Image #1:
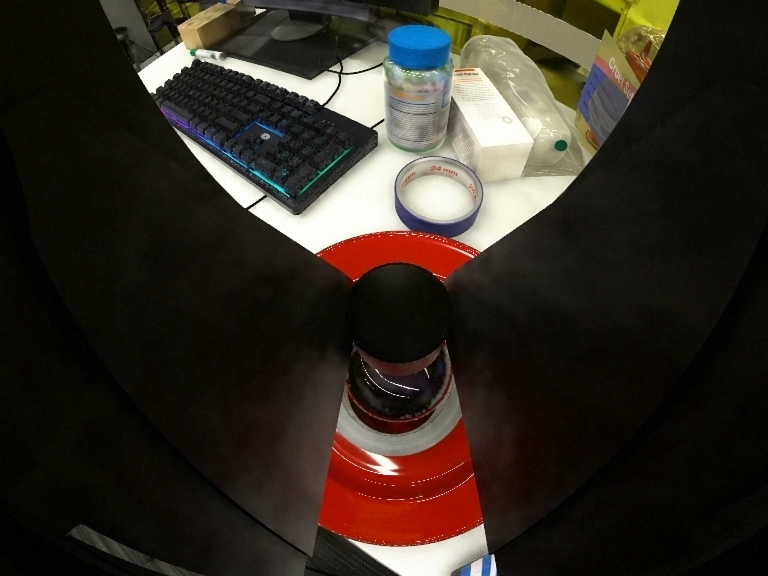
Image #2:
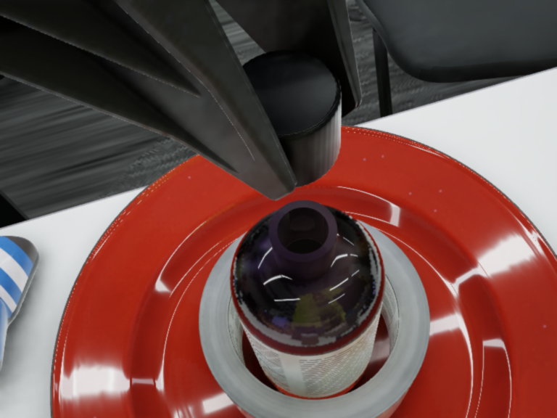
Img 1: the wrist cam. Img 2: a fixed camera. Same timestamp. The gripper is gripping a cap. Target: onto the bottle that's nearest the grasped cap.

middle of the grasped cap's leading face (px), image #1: (399,331)
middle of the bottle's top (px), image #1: (398,353)
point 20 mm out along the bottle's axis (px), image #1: (399,342)
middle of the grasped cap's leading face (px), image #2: (287,144)
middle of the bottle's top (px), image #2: (302,230)
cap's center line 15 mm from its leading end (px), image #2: (284,106)
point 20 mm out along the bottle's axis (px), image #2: (300,199)
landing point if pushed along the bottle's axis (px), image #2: (296,225)
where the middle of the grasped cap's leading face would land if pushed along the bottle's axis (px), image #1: (398,360)
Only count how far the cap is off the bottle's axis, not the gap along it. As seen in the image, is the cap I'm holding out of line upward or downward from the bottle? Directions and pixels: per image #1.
downward
